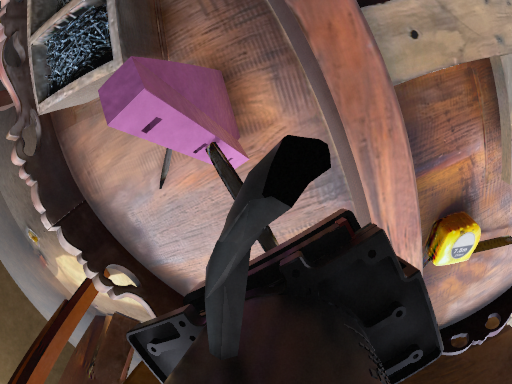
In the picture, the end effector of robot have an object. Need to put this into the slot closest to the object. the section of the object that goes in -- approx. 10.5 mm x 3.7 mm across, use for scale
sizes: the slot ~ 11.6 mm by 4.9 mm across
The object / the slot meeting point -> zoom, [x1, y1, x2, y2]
[160, 100, 260, 200]
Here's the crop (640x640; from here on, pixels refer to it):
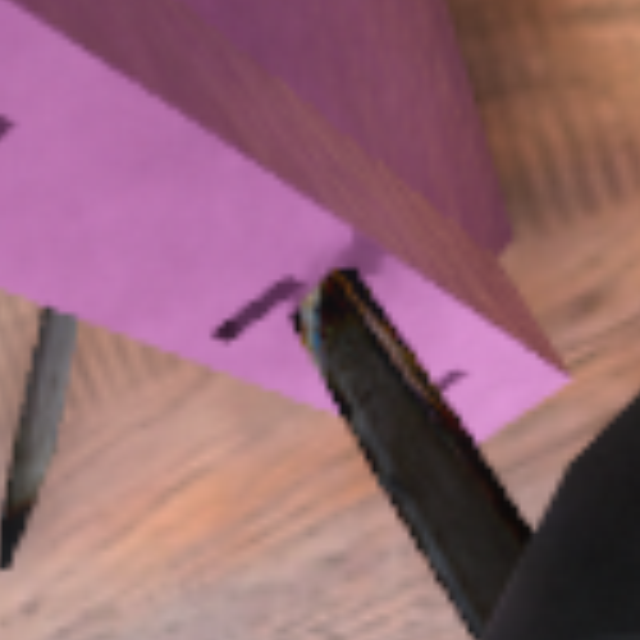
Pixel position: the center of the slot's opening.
(257, 309)
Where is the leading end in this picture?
(321, 292)
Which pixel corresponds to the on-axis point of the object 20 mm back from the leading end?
(406, 438)
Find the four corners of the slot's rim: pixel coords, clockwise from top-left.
(207, 335), (289, 273), (307, 283), (227, 343)
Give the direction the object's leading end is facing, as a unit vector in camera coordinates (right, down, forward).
[-0.52, -0.84, 0.16]
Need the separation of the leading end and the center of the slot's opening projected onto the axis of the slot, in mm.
1.3
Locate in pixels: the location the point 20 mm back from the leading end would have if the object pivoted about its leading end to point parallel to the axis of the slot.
(407, 438)
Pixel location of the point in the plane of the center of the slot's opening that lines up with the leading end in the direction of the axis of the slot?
(316, 283)
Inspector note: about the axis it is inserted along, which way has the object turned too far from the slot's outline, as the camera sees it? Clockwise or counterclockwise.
counterclockwise
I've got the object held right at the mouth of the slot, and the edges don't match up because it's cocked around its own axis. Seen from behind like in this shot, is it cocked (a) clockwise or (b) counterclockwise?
b
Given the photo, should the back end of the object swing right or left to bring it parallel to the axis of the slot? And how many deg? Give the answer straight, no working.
0°
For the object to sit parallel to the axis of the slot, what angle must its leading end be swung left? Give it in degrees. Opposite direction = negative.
0
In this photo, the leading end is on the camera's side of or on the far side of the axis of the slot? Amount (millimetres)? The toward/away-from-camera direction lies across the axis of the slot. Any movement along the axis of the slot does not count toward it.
1.9 mm to the far side
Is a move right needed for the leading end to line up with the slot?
no
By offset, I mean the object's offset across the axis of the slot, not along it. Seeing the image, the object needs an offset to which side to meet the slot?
The left
